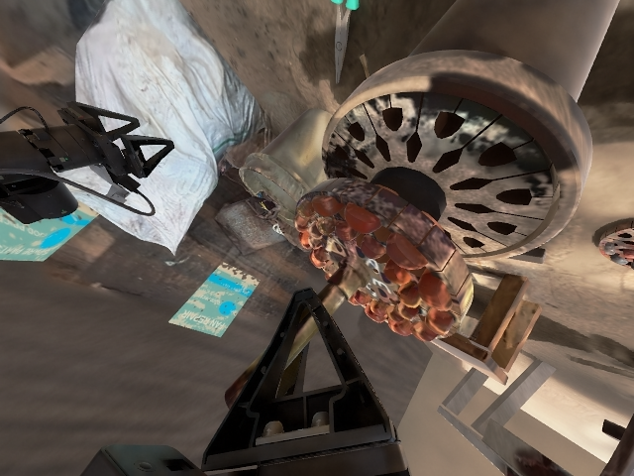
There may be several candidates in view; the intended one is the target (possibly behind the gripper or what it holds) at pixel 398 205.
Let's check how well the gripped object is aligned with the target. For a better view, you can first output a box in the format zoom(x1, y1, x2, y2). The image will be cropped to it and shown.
zoom(260, 120, 510, 370)
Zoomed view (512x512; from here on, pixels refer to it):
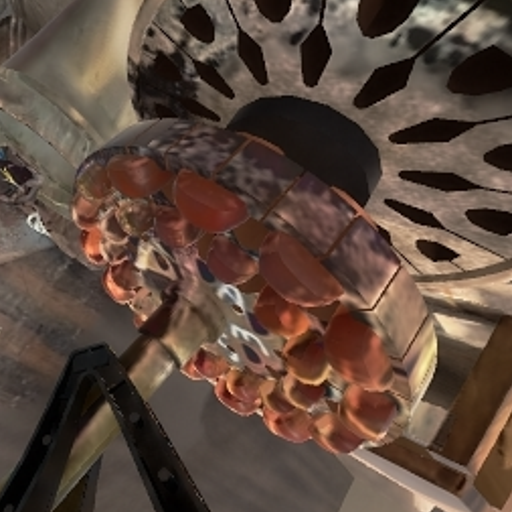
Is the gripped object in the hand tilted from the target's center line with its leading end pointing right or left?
Right
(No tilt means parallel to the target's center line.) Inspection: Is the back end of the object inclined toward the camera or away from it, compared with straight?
The back end is inclined 10° toward the camera.
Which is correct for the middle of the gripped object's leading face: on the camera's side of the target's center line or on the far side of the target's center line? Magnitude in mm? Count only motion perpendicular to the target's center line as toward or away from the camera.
Far side, 10.7 mm
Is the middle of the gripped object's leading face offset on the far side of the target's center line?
Yes
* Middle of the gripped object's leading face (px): x=232, y=266
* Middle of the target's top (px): x=284, y=175
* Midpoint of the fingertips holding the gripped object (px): x=99, y=370
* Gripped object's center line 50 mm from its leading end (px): x=147, y=361
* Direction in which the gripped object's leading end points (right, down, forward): [0.69, -0.62, 0.36]
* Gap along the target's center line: 39.4 mm
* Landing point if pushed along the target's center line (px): x=281, y=191
